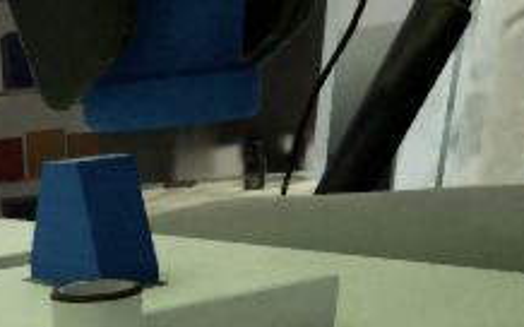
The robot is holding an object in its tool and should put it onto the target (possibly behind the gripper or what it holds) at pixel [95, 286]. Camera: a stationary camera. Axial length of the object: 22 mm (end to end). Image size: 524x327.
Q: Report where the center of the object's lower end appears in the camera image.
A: [169, 123]

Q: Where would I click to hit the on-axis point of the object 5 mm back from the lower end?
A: [170, 54]

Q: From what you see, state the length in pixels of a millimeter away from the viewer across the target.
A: 2.0

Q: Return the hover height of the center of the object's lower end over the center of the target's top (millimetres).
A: 12

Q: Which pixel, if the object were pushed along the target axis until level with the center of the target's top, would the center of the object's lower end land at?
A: [168, 275]

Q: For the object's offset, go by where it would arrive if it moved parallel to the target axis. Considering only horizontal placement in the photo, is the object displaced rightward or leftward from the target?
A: It's displaced rightward.

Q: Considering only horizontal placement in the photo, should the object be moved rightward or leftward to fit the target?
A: It should be moved leftward.

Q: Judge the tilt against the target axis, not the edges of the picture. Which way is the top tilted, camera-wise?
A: Toward the camera.

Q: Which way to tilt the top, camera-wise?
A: Away from the camera.
